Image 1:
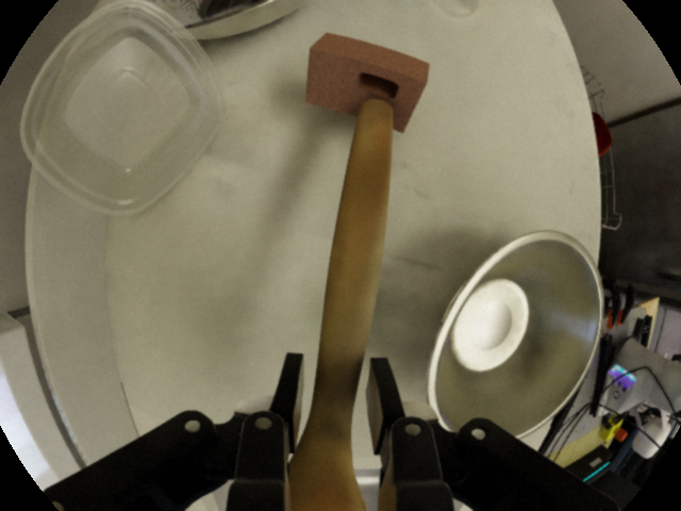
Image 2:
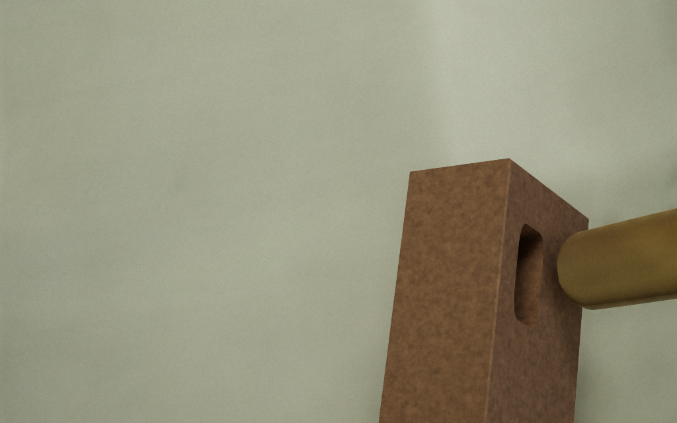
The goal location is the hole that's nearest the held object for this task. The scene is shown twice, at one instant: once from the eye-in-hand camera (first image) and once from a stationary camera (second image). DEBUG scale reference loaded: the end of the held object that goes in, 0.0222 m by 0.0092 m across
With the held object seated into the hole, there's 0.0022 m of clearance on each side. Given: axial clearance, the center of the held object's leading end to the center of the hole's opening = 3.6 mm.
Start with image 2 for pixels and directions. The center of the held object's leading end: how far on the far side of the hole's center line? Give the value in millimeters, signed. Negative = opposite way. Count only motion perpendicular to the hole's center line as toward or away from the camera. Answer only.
12.9

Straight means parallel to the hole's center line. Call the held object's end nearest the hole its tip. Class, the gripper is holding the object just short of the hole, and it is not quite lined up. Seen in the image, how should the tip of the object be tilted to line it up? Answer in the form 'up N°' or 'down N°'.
up 6°

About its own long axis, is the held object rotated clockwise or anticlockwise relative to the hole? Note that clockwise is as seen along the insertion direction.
anticlockwise

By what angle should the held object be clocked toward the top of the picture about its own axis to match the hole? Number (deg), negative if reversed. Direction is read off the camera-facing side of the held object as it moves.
8

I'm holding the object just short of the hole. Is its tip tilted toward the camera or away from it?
Toward the camera.

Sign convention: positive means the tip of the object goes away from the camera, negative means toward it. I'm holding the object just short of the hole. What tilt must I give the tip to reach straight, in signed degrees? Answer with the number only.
8

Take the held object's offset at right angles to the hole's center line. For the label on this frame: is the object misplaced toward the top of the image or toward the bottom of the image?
Bottom

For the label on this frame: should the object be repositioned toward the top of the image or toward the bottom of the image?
Top
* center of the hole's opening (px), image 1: (377, 85)
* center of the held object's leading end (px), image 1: (377, 104)
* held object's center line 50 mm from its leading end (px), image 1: (369, 162)
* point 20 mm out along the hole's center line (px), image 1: (370, 101)
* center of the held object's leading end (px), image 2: (563, 275)
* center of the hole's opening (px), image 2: (529, 275)
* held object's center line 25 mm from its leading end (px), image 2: (653, 257)
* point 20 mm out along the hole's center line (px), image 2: (598, 270)
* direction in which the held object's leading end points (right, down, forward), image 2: [-0.86, 0.21, 0.47]
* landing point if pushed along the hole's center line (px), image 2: (551, 276)
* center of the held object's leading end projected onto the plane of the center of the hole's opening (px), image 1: (378, 101)
